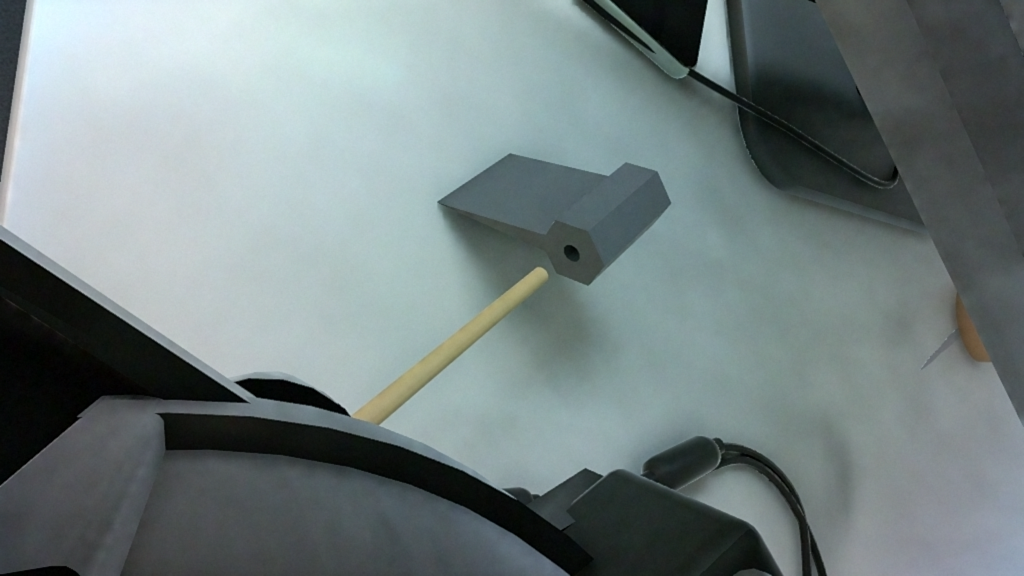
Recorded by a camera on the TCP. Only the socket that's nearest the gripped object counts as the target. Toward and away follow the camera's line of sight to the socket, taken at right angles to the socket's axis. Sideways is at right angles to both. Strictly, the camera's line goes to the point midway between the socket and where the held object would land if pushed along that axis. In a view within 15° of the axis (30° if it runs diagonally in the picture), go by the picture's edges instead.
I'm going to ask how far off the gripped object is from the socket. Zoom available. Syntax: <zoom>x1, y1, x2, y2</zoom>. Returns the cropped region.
<zoom>460, 200, 610, 350</zoom>
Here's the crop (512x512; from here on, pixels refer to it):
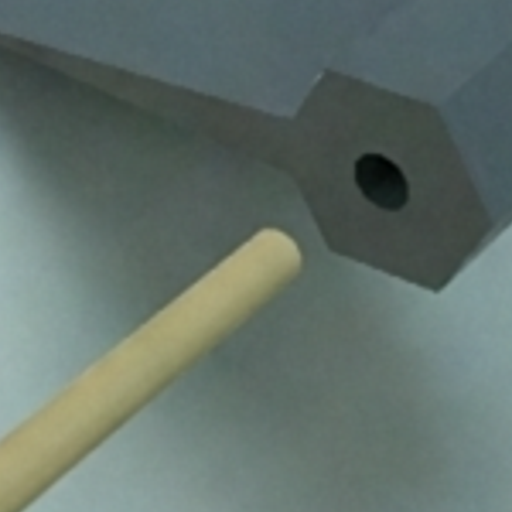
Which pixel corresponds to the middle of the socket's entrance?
(381, 181)
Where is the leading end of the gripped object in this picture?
(277, 254)
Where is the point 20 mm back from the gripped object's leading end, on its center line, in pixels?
(120, 384)
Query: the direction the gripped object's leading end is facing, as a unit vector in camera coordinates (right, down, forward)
[0.57, -0.47, 0.67]
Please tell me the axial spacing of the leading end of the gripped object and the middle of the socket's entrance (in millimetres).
16.3
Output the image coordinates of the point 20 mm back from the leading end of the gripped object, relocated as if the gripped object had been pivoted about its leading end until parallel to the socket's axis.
(112, 398)
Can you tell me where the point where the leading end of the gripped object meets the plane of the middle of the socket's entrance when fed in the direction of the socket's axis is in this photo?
(397, 150)
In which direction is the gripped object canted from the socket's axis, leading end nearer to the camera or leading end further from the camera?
further
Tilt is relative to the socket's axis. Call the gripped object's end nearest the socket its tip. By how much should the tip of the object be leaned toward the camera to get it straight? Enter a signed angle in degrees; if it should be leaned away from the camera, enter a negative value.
5°
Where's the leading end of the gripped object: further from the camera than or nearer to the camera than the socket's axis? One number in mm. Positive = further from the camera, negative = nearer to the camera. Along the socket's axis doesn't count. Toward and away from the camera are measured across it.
-3.8
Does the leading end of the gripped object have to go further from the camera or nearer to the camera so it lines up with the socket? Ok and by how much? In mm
3.8 mm further
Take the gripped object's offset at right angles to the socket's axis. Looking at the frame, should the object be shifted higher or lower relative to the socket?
Lower
